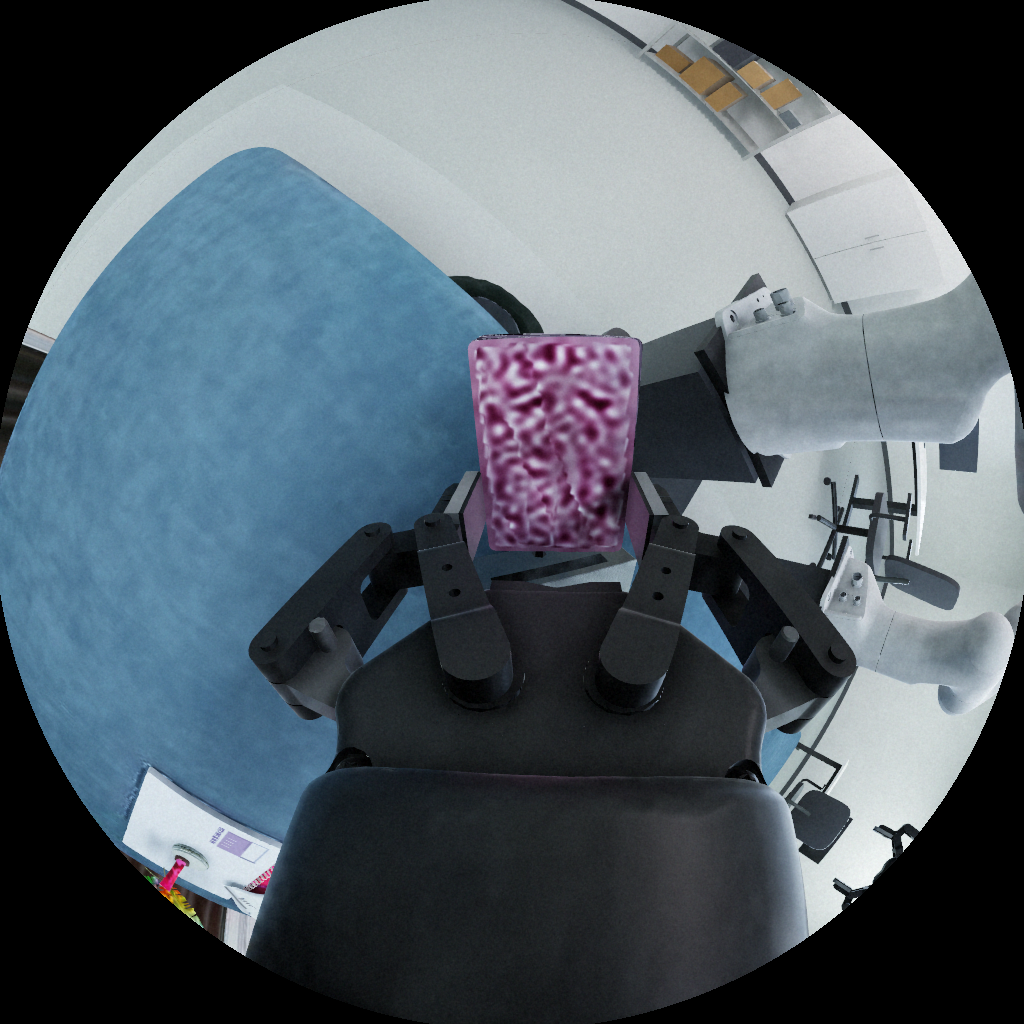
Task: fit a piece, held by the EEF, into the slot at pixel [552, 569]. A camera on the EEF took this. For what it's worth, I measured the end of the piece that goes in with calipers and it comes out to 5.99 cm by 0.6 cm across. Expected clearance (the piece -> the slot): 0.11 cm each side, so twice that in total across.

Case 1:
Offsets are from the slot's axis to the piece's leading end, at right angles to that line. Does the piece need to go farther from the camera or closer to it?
Farther from the camera, by 5.5 mm.

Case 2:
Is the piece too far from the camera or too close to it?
Too close to the camera, by 5.5 mm.

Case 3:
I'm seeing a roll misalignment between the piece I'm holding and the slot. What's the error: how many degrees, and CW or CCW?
27.7° CW

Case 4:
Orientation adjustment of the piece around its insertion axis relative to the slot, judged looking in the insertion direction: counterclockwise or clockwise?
counterclockwise

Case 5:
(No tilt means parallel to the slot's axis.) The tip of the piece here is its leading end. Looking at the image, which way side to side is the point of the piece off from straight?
Right

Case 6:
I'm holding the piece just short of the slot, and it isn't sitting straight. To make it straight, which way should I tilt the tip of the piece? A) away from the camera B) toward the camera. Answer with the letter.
B

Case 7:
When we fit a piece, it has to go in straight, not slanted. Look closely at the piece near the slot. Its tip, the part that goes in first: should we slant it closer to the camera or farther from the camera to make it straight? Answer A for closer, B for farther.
A

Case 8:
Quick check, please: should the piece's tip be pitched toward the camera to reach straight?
Yes
